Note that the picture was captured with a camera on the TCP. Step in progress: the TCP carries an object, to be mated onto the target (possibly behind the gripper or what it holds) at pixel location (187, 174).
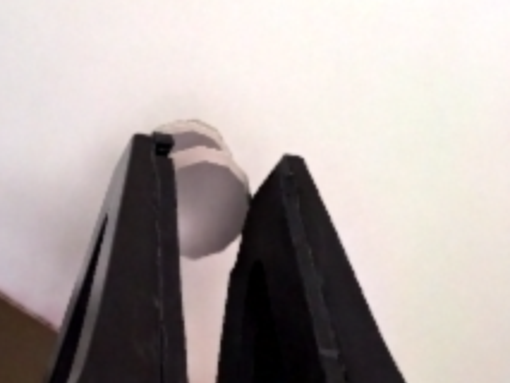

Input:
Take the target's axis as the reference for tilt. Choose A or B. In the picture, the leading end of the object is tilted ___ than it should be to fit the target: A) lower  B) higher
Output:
B
